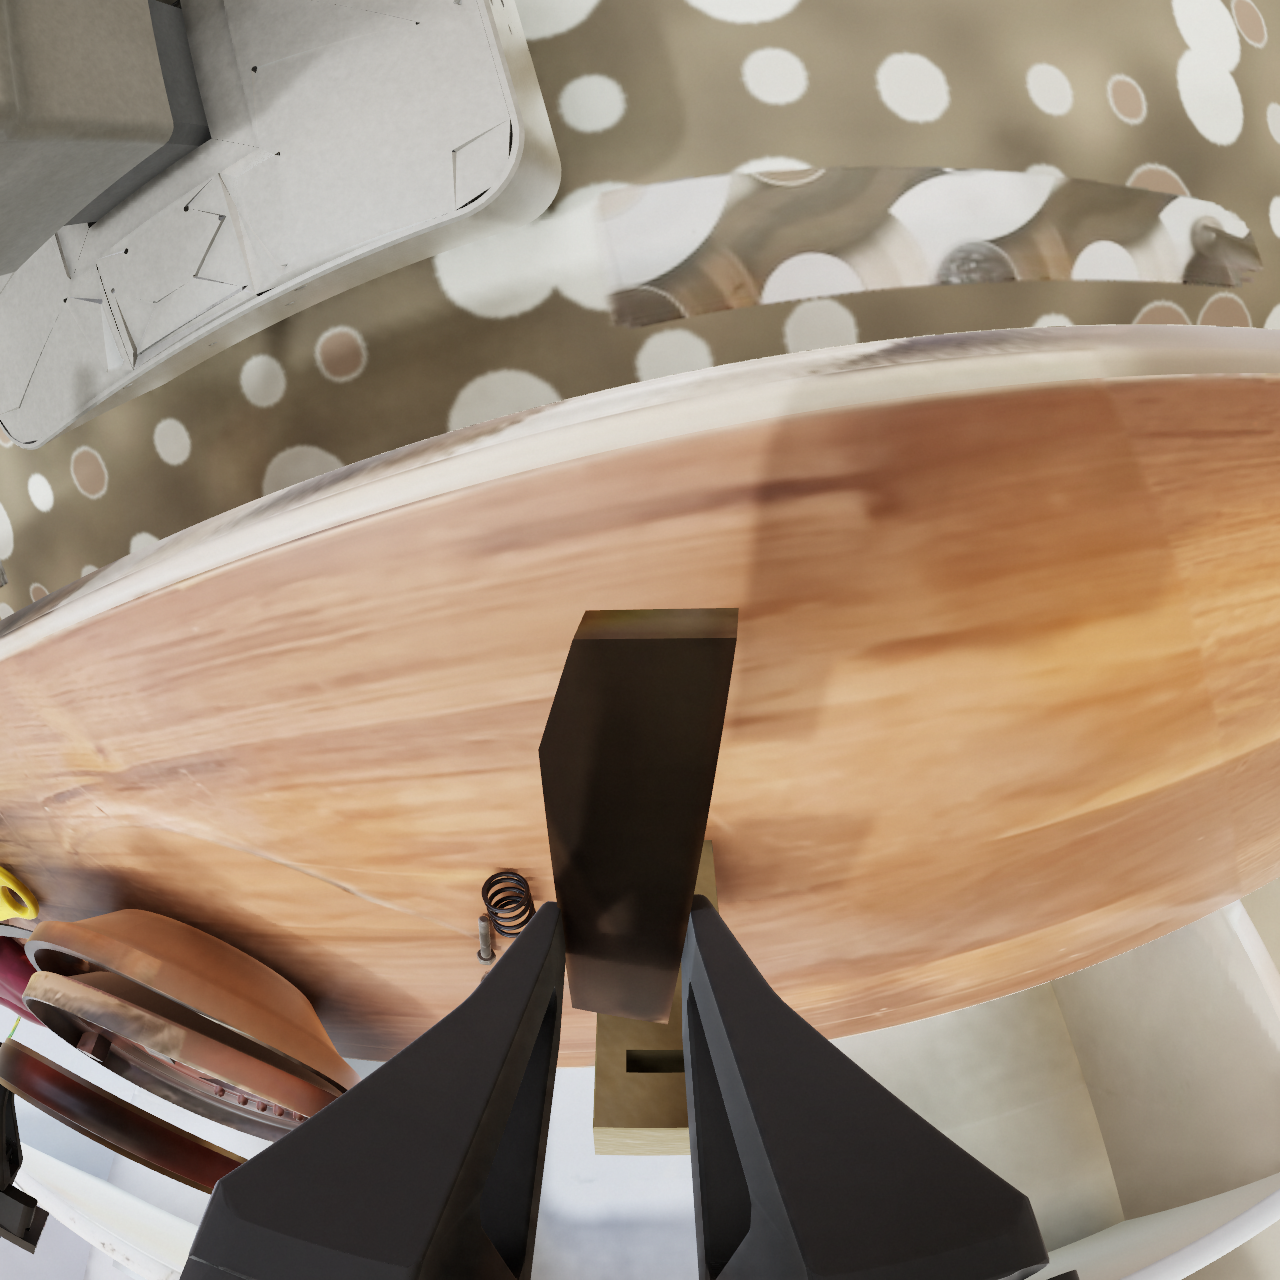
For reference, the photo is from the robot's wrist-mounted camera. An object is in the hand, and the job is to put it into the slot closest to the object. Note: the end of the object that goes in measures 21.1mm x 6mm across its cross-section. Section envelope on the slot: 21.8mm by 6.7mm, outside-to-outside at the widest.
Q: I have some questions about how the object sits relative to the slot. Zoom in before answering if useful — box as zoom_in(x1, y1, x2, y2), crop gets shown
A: zoom_in(480, 840, 830, 1190)
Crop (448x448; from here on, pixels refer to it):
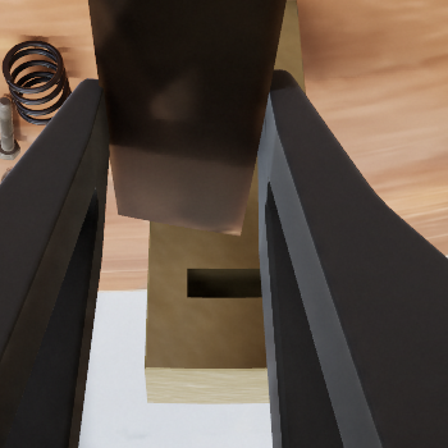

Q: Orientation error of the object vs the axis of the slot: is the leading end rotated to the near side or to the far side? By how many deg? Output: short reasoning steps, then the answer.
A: If it were straight, the object would be seen about 23° from end-on
It's seen about 23° from end-on
Its rear end leans 23 - 23 = 0°
Answer: 0°

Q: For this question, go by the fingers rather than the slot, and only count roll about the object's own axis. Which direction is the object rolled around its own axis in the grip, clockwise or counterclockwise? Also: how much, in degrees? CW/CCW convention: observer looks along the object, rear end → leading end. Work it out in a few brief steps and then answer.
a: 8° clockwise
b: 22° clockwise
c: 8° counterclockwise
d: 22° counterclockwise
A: Across its leading end, its midline runs from (122, 201) to (242, 220)
Square in the fingers, that would run from (120, 208) to (243, 212)
So it's rolled about 8° clockwise
Answer: a

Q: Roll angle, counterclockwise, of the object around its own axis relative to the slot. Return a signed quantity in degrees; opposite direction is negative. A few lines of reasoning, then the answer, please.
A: Across its leading end, its midline runs from (122, 201) to (242, 220)
Matched to the slot, that would run from (120, 209) to (243, 212)
So it's rolled about 9° clockwise
Answer: -9

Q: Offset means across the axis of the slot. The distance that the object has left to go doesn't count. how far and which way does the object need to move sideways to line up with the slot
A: 12.9 mm right

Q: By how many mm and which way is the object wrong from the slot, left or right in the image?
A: 12.9 mm left

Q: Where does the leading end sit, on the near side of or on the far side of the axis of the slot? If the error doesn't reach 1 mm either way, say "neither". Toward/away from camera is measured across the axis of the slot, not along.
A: neither

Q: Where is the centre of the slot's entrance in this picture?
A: (241, 283)

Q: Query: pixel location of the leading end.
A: (182, 211)

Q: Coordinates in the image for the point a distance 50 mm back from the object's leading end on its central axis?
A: (188, 51)

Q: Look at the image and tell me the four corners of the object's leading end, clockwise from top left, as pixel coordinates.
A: (125, 186), (245, 205), (240, 236), (118, 216)

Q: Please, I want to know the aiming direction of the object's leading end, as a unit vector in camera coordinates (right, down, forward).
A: [-0.04, 0.83, 0.56]

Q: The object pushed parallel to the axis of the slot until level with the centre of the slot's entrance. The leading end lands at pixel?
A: (178, 273)
